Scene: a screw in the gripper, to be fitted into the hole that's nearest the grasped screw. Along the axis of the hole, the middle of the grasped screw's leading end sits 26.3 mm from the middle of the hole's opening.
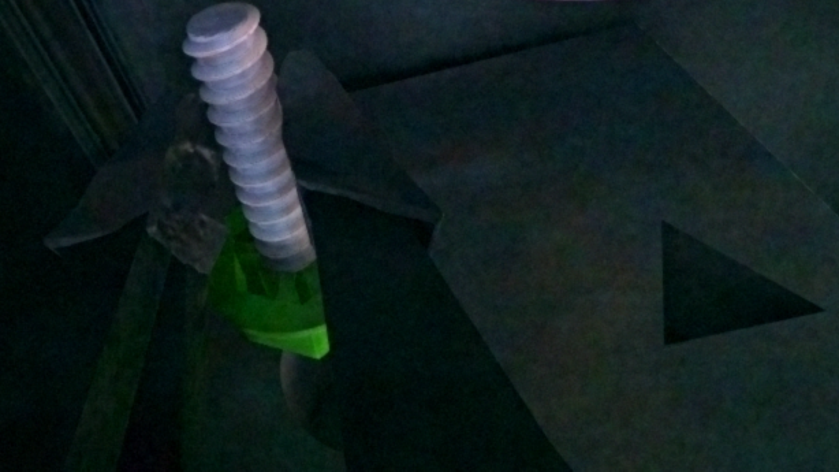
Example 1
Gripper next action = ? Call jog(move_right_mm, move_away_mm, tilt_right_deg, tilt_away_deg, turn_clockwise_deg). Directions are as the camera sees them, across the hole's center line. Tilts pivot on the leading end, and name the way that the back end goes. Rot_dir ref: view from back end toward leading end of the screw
jog(7.0, -2.1, 1, -7, 0)
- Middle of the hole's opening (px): (363,364)
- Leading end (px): (307,295)
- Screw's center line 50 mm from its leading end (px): (235,75)
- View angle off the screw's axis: 39°
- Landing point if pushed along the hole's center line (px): (328,363)
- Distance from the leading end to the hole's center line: 0.0073 m
